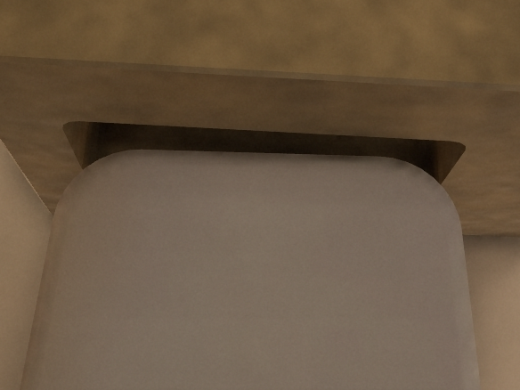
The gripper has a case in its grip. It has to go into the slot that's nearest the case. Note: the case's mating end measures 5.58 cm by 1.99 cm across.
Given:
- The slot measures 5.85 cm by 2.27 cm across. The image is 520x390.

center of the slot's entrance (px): [263, 159]
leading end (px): [260, 177]
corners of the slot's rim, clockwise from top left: [58, 120], [471, 142], [435, 192], [84, 174]
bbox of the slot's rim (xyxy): [58, 120, 471, 192]
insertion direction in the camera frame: [0.03, -0.88, 0.48]
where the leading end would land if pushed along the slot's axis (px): [261, 157]
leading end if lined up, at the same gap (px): [262, 178]

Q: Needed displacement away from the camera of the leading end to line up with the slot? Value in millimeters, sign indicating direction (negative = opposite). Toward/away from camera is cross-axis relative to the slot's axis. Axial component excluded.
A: 1

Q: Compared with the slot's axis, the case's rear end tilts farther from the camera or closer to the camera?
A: closer

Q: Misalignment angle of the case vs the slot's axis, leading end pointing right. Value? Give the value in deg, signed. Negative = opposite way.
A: -1

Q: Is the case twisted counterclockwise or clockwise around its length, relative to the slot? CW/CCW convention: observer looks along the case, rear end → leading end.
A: counterclockwise

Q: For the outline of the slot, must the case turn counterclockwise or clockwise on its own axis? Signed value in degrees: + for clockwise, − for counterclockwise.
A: 2
